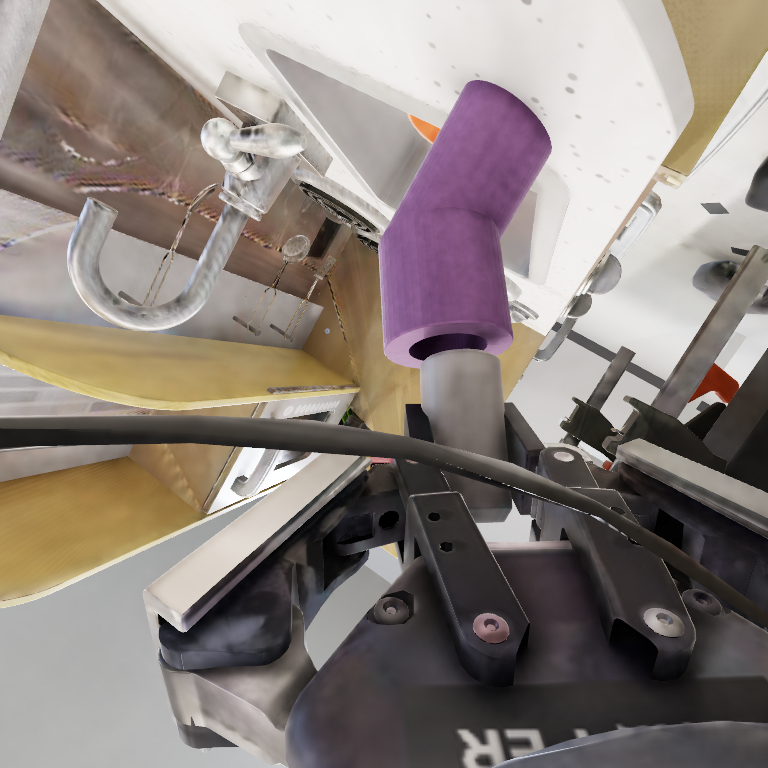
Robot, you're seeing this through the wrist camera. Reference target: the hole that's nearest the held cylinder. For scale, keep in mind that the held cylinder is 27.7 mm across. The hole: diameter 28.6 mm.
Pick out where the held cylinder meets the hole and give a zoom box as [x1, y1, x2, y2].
[350, 240, 670, 560]
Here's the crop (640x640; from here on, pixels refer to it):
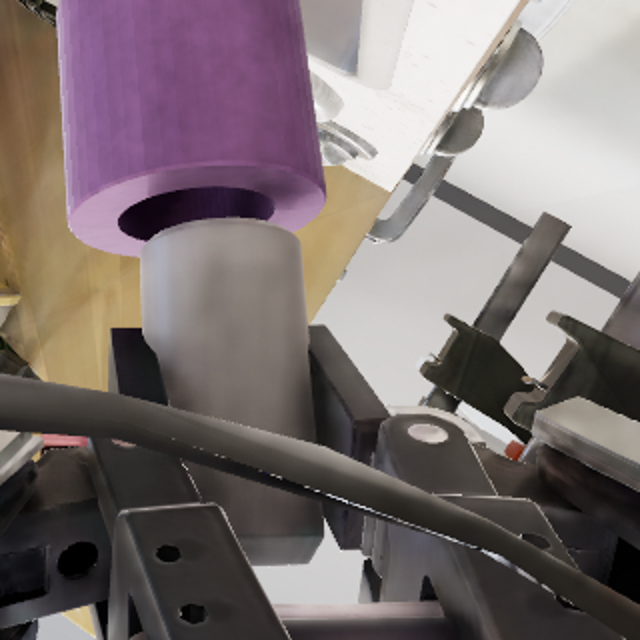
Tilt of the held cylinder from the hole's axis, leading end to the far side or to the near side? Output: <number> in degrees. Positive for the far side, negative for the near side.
-1
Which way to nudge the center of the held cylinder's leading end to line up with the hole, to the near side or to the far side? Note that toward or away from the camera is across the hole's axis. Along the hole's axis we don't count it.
far side
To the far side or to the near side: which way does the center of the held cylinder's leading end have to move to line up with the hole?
far side
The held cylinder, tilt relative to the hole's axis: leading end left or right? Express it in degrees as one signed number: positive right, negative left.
2
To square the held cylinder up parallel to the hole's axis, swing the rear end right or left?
right
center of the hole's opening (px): [195, 217]
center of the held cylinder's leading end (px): [218, 240]
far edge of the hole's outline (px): [198, 242]
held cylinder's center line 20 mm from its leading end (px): [225, 352]
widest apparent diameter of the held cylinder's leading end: 157 px
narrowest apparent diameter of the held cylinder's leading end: 48 px
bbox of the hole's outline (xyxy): [117, 186, 275, 243]
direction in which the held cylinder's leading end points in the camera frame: [-0.01, -0.96, 0.26]
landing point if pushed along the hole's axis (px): [215, 204]
